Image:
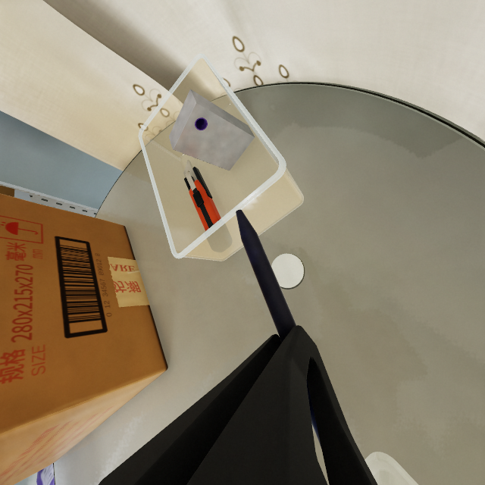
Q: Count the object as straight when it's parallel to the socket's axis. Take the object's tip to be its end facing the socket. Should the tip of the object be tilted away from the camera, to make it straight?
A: Yes
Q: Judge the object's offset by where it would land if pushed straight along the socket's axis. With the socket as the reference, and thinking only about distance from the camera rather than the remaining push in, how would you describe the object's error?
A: Closer to the camera than the target
